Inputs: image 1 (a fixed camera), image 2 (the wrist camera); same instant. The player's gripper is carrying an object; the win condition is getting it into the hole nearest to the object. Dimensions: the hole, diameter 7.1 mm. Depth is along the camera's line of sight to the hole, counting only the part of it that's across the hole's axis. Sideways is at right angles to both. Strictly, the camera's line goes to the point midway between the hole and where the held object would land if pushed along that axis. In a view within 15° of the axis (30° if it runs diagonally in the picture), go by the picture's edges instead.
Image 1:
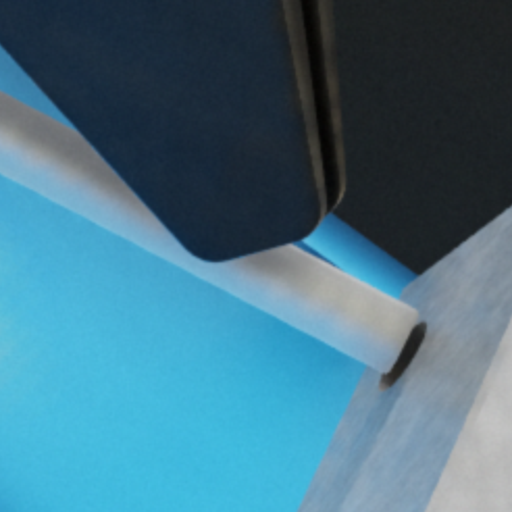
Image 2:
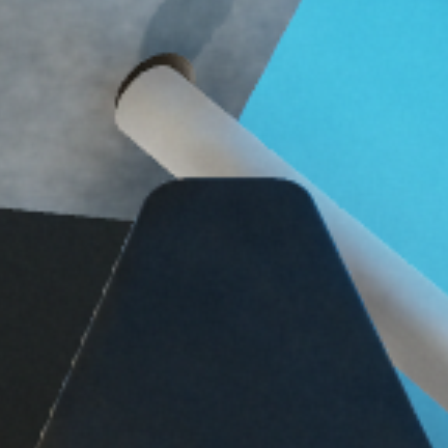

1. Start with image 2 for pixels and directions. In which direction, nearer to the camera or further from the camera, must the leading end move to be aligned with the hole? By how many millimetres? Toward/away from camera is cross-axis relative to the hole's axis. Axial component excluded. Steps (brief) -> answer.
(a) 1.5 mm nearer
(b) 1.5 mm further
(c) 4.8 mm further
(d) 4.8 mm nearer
Image 2: leading end at (142, 95), hole at (155, 92)
Image 1: leading end at (404, 344), hole at (402, 356)
Let g be the gap along the axis, d the offset away from image 2's camera, and s the offset downward in image 2
s ≈ 0.9 mm
In image 2 it looks -0.5 mm out along the axis: 0.73 g + 0.69 d = -0.5
In image 1 it looks 0.4 mm out along the axis: 0.97 g + 0.23 d + 0.02 s = 0.4
Solving: g = 0.8 mm, d = -1.5 mm
Answer: b

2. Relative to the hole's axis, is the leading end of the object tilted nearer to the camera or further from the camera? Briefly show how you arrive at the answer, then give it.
Leading end at (142, 95)
20 mm back along its center line: (329, 253)
If it were straight, that would be at (292, 245)
The difference has a component of 38.8 px further from the camera
At about 8.43 px/mm, that's 38.8 / 8.43 = 4.6 mm
Its tail end leans asin(4.6 / 20) = 13° that way, so its leading end points nearer to the camera
Answer: nearer
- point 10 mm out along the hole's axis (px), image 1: (303, 292)
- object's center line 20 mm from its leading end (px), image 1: (189, 230)
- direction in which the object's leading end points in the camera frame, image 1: [0.88, 0.46, 0.11]
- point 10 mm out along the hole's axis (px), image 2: (226, 162)
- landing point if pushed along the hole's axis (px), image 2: (137, 90)
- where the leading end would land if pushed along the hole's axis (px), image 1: (412, 349)

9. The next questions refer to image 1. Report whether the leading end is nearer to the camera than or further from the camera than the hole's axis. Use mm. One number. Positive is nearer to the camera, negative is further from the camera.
1.5

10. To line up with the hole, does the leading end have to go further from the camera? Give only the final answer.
yes
